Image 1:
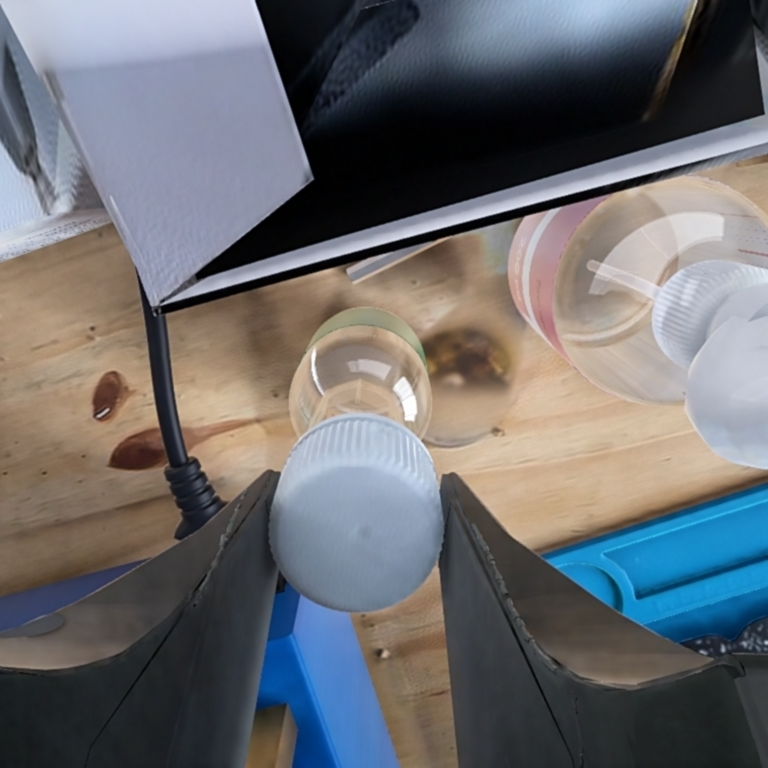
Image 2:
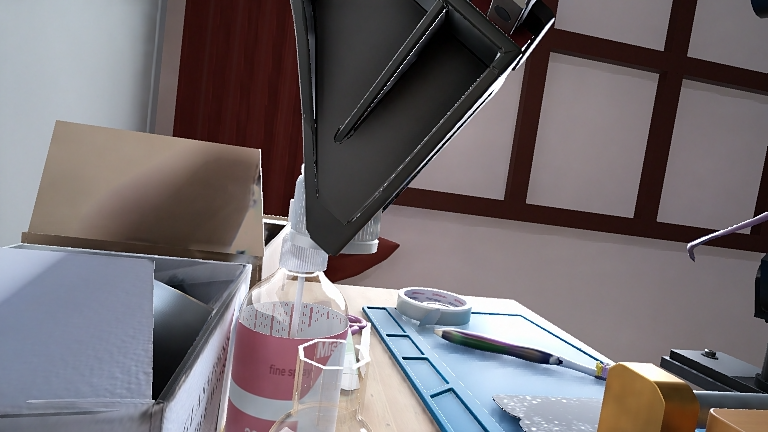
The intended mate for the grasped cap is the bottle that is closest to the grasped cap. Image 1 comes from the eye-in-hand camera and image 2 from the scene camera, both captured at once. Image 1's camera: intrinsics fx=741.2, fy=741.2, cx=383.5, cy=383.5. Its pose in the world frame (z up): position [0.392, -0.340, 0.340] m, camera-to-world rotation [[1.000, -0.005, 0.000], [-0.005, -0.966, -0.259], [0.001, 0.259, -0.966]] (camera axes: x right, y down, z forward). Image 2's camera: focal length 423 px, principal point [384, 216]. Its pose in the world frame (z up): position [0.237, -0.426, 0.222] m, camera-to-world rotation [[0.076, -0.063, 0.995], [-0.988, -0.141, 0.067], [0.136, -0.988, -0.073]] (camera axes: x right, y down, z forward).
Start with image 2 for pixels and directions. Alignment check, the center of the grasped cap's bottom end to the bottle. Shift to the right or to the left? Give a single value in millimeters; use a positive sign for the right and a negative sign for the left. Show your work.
Leading end at [333, 244], bottle at [333, 352]
Gap along the axis ≈ 38.6 mm
Pushed straight on, it lands at [319, 347]
Its miss has a component of 14.5 px to the left
Scale that way ≈ 2.75 px/mm
Offset = 14.5 / 2.75 = 5.3 mm
Answer: 5.3
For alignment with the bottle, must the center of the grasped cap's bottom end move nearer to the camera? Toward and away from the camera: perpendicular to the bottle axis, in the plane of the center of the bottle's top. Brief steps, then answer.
Image 2: leading end at [333, 244], bottle at [333, 352]
Image 1: leading end at [359, 486], bottle at [354, 448]
Let g be the gap along the axis, d the offset away from image 2's camera, and s the offset to the right in image 2
s ≈ -5.3 mm
In image 2 it looks 36.9 mm out along the axis: 0.92 g + 0.39 d + 0.01 s = 36.9
In image 1 it looks 1.9 mm across the axis (right is positive): 0.96 d + 0.28 s = 1.9
Solving: g = 38.7 mm, d = 3.5 mm
Answer: Yes
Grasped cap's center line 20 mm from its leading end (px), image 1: [356, 530]
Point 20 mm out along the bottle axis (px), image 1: [351, 477]
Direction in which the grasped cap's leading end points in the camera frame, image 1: [0.00, -0.26, 0.96]
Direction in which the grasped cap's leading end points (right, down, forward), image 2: [-0.14, 0.99, 0.07]
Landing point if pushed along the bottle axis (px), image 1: [364, 426]
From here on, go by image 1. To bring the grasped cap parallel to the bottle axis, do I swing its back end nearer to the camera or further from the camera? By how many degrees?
0°
